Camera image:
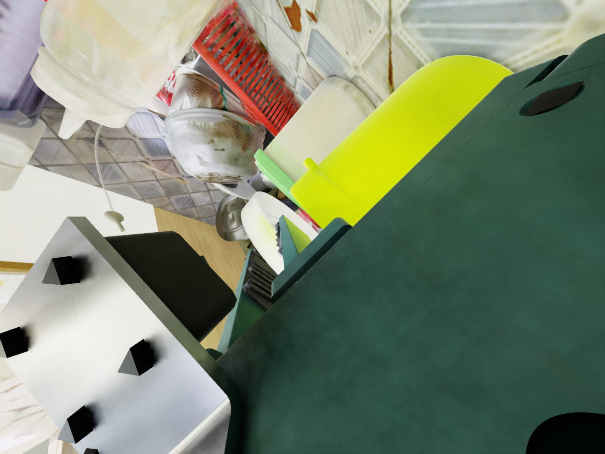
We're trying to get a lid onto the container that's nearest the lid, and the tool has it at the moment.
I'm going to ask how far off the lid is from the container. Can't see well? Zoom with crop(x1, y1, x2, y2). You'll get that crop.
crop(190, 100, 420, 330)
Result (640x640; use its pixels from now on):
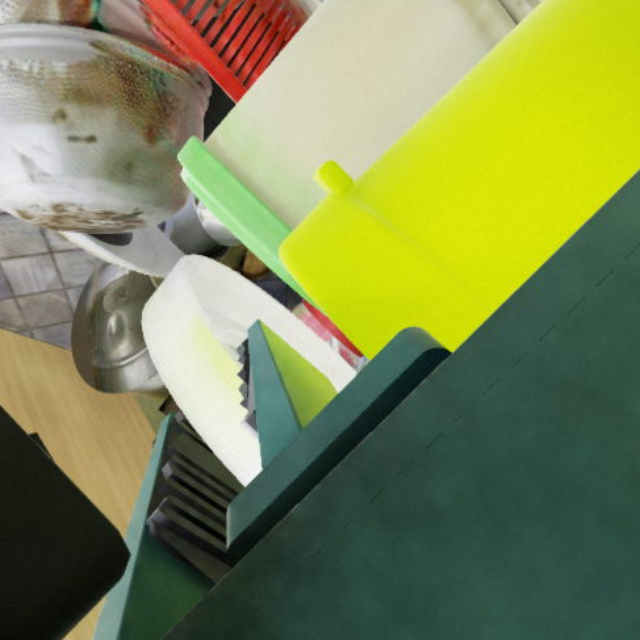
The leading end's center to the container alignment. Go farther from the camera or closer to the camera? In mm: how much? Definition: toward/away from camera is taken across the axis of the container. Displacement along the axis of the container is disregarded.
Can't tell exactly from this view: probably between 6.0 mm closer and 18.0 mm farther. A closer look or another angle would help.
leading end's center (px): [336, 387]
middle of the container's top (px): [412, 379]
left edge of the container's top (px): [284, 254]
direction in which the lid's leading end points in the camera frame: [0.69, -0.71, -0.17]
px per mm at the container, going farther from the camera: 0.2
